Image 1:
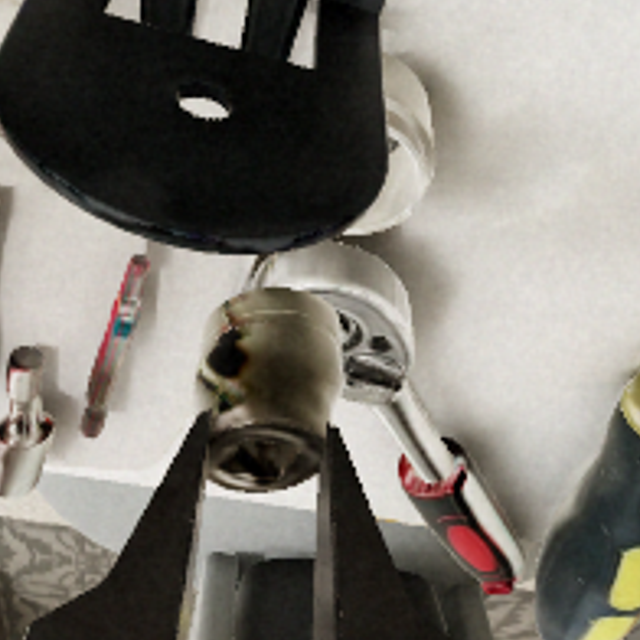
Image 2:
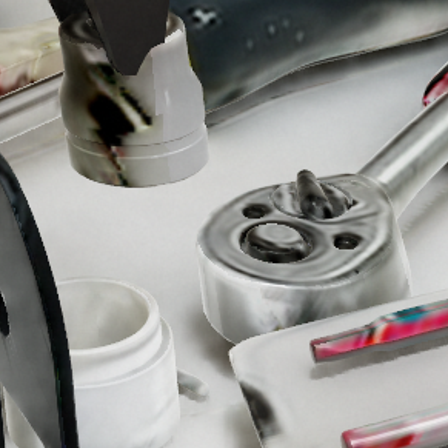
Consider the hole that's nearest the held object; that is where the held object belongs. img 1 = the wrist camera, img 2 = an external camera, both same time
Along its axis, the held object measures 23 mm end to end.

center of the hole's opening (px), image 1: (353, 179)
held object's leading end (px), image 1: (271, 331)
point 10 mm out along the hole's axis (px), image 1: (353, 220)
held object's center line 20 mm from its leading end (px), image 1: (262, 449)
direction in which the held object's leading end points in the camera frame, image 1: [0.02, -0.74, 0.67]
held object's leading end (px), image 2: (139, 161)
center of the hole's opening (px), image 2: (81, 313)
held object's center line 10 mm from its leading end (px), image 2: (134, 100)
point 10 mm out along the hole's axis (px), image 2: (78, 256)
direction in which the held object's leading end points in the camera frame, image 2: [0.09, 0.88, 0.46]
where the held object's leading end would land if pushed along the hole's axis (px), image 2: (149, 332)
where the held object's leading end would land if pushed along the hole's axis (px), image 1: (284, 199)
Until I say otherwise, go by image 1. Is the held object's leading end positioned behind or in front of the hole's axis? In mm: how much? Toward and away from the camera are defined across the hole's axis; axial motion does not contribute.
behind, 5 mm
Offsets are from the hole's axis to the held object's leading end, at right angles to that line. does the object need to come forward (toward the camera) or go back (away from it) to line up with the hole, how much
forward, 5 mm
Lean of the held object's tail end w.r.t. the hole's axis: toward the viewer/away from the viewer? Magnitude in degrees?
toward, 1°
